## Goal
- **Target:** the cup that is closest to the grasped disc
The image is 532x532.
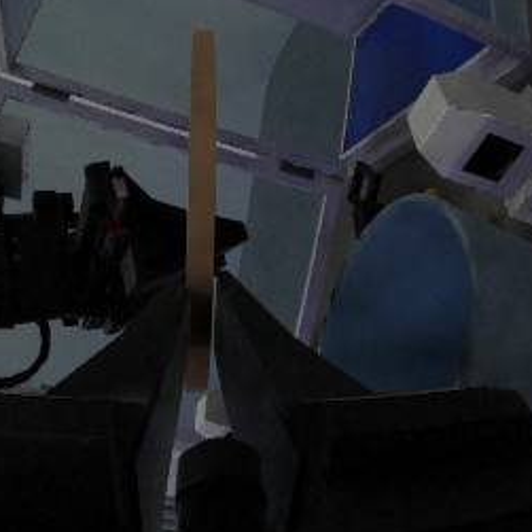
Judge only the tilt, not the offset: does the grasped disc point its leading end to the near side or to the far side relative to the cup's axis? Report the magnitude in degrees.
9° to the near side

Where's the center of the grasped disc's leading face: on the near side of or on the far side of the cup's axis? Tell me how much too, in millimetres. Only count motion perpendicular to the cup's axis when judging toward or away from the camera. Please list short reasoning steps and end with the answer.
Leading end at (206, 209), cup at (381, 332)
Gap along the axis ≈ 51.6 mm
Pushed straight on, it lands at (353, 250)
Its miss has a component of 47.1 px to the far side
Scale that way ≈ 1.49 px/mm
Offset = 47.1 / 1.49 = 31.6 mm
Answer: 31.6 mm to the far side

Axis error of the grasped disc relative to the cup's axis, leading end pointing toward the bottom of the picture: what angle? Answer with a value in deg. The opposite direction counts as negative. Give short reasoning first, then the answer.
Leading end at (206, 209)
10 mm back along its center line: (174, 208)
If it were straight, that would be at (176, 200)
The difference has a component of 8.2 px toward the bottom of the picture
At about 3.22 px/mm, that's 8.2 / 3.22 = 2.5 mm
Its tail end leans asin(2.5 / 10) = 14° that way, so its leading end points toward the top of the picture
Answer: -14

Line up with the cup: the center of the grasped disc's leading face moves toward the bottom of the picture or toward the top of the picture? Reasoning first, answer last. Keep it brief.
Leading end at (206, 209), cup at (381, 332)
Gap along the axis ≈ 51.6 mm
Pushed straight on, it lands at (353, 250)
Its miss has a component of 73.8 px toward the top of the picture
Scale that way ≈ 3.24 px/mm
Offset = 73.8 / 3.24 = 22.8 mm
Answer: down

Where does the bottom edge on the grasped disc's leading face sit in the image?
(204, 386)

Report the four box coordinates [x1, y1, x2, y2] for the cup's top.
[315, 191, 475, 476]

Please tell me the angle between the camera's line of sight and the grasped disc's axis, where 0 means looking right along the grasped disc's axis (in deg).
88
